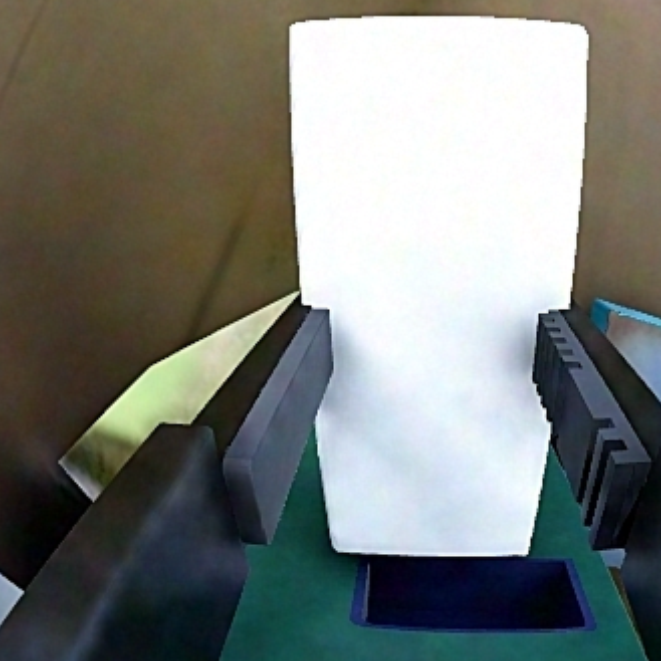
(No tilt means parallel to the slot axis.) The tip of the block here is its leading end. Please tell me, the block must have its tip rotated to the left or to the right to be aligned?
To the left.

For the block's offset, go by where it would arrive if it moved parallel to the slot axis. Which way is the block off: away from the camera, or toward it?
away

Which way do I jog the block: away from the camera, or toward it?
toward

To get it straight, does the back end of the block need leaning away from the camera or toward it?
Away from the camera

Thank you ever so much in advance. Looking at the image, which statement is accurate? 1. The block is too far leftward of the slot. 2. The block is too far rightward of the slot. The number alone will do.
1

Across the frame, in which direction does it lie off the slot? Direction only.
left
